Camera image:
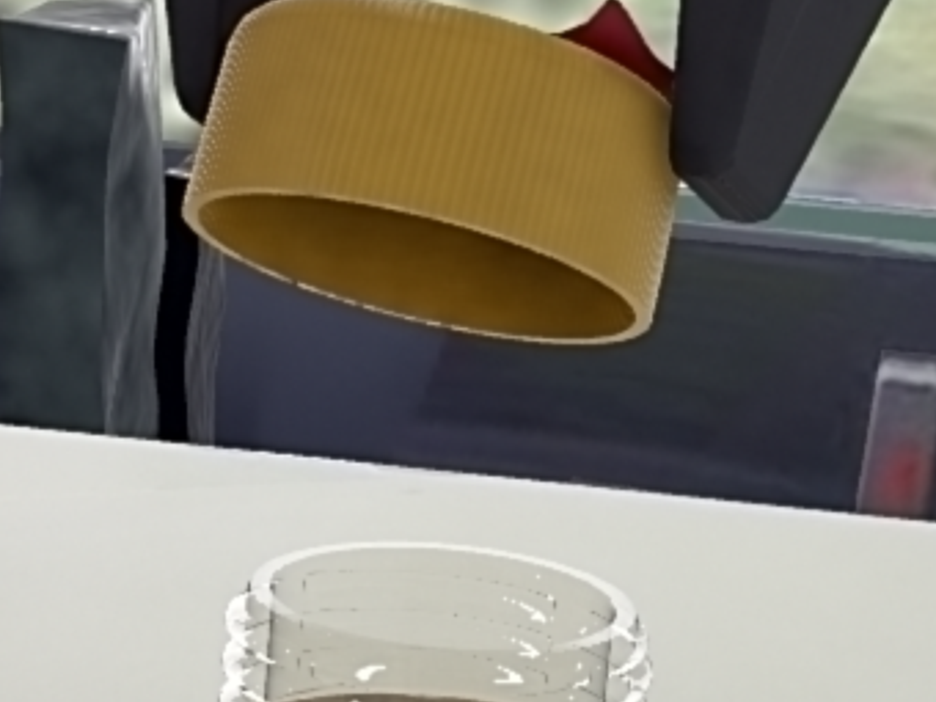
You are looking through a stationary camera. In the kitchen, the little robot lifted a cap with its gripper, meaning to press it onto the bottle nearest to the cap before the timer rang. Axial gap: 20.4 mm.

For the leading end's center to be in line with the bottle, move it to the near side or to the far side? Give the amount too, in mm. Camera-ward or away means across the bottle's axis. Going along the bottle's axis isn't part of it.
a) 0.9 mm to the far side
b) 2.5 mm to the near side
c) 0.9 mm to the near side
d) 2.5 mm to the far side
c

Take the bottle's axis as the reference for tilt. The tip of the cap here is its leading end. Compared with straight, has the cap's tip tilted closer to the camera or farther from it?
Closer to the camera.

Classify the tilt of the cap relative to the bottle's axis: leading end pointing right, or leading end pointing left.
Left

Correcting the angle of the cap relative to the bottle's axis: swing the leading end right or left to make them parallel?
Right
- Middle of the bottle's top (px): (444, 593)
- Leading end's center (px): (416, 270)
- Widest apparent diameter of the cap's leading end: 481 px
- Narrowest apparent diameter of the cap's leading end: 107 px
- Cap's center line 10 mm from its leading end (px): (453, 118)
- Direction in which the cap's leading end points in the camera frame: [-0.22, 0.96, -0.18]
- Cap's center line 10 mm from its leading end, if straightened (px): (428, 109)
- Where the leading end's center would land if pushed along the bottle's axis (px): (394, 585)
